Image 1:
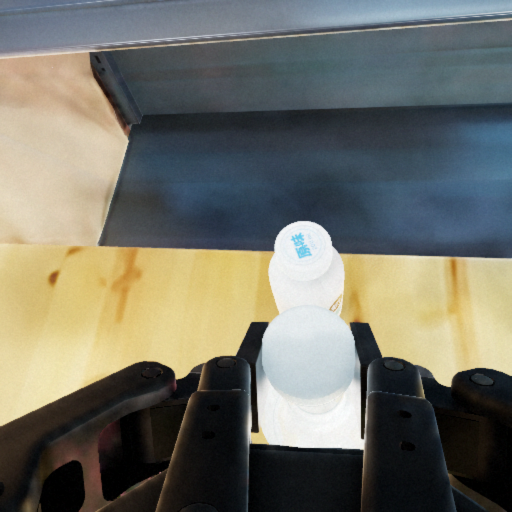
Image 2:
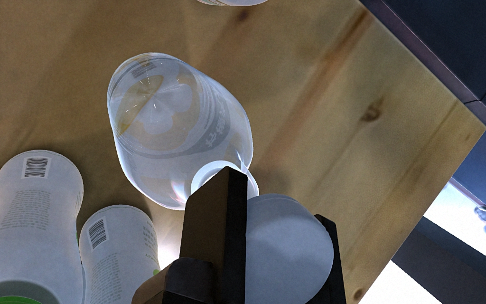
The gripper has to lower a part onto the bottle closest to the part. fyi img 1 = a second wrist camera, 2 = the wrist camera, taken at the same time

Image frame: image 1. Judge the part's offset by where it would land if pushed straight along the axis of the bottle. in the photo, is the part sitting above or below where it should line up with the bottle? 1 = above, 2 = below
1
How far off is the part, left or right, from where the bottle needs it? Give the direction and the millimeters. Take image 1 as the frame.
0.9 mm left
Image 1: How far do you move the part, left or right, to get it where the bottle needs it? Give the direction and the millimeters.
0.9 mm right
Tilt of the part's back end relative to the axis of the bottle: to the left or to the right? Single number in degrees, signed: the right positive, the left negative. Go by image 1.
0
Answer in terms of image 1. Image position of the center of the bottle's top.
(315, 385)
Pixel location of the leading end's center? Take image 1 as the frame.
(309, 360)
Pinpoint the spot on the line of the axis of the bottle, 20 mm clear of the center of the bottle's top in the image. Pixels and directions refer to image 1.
(314, 375)
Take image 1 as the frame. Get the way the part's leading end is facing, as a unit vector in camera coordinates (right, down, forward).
[0.16, 0.45, 0.88]
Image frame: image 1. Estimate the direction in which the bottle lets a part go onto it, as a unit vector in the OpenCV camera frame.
[0.15, 0.44, 0.88]
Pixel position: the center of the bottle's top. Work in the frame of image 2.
(227, 199)
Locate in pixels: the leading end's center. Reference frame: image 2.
(264, 241)
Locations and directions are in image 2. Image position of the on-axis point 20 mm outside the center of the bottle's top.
(245, 224)
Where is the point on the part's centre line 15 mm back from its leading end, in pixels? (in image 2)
(286, 268)
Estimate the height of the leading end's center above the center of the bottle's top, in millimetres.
35.2 mm
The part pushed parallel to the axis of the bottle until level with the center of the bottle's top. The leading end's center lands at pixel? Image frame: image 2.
(228, 193)
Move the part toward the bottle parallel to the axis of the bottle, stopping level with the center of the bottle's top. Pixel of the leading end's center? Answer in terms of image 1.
(313, 379)
